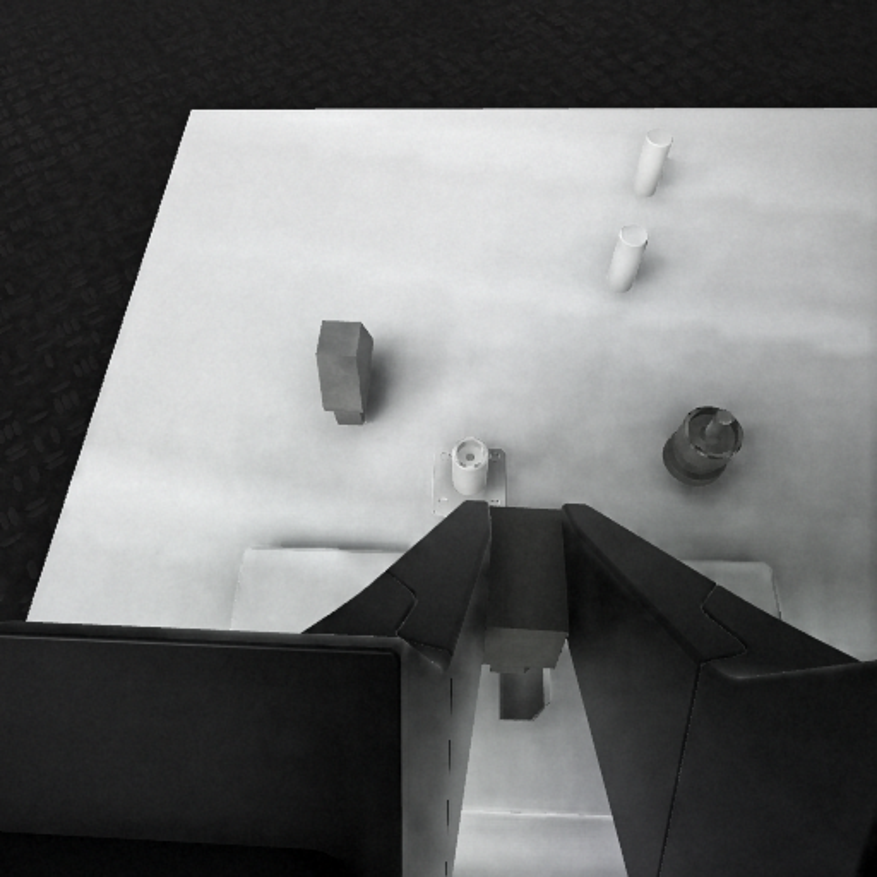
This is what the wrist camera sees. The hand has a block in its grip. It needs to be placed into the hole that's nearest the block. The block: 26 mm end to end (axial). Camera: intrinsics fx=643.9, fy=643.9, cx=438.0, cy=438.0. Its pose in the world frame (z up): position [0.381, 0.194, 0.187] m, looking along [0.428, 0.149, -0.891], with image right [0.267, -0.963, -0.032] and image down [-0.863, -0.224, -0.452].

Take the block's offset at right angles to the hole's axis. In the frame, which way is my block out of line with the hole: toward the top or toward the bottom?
top

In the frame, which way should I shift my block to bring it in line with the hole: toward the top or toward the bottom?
bottom

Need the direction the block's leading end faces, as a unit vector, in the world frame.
[-0.19, -0.03, -0.98]

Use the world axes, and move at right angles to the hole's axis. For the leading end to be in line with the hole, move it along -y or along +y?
-y

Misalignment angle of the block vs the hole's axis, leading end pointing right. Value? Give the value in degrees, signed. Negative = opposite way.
-1

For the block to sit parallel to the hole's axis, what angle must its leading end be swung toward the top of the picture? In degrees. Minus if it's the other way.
11

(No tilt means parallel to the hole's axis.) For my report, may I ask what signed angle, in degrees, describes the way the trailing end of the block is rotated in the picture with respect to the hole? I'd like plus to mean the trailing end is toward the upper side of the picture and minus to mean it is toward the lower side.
+11°

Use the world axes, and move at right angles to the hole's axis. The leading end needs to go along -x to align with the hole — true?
yes

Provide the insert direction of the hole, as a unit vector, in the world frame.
[0.00, 0.00, -1.00]

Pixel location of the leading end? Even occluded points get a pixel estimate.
[512, 629]

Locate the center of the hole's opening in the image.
[524, 670]

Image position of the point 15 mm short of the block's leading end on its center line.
[519, 595]

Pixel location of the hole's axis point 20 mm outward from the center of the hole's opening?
[534, 655]

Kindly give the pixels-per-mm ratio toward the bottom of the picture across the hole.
5.2

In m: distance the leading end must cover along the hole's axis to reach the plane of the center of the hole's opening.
Hard to tell from nearly end-on: roughly 0.0050 to 0.0210 m. A side view would settle it.

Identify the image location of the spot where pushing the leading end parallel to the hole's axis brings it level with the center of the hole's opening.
[507, 642]

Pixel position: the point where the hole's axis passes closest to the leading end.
[531, 660]
